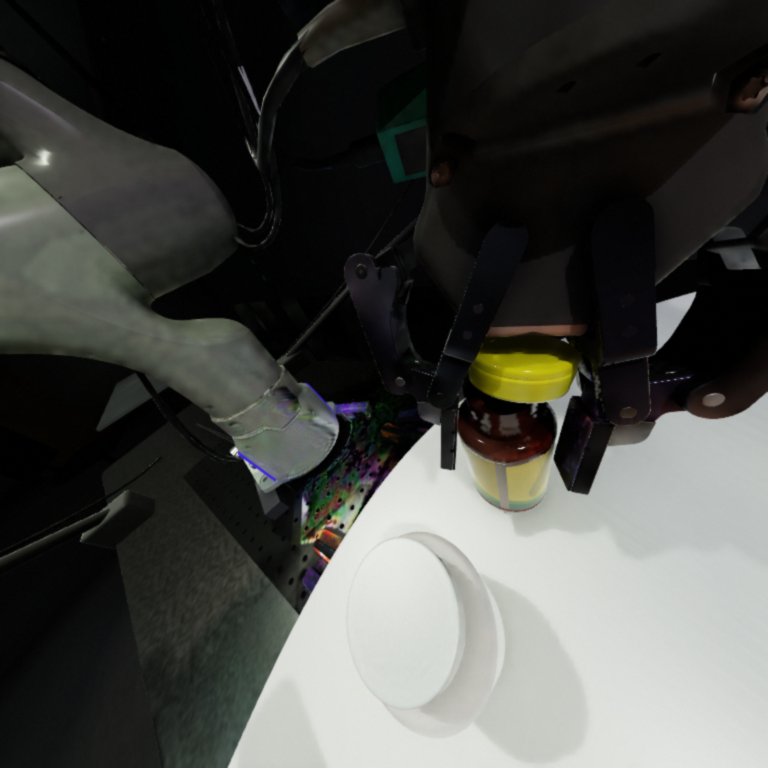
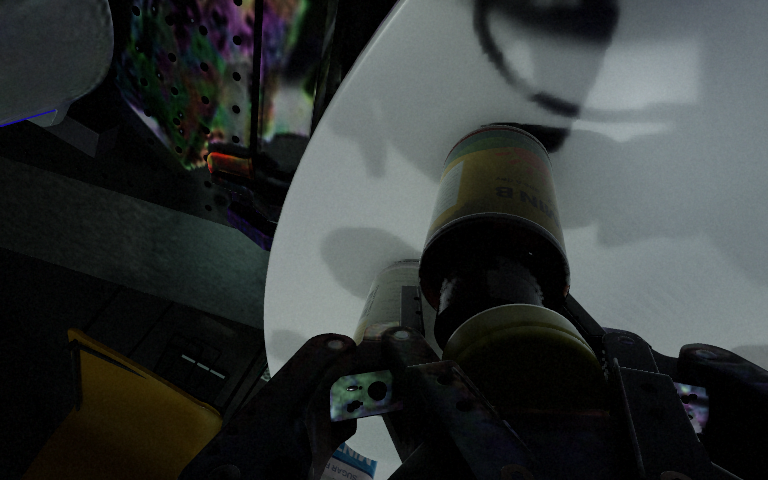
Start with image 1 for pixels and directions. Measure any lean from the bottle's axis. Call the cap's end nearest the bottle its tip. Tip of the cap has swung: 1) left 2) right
1
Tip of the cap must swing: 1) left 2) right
2
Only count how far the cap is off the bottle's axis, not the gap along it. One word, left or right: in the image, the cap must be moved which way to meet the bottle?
left
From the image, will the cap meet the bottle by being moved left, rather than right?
Yes
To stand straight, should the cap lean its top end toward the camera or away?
toward
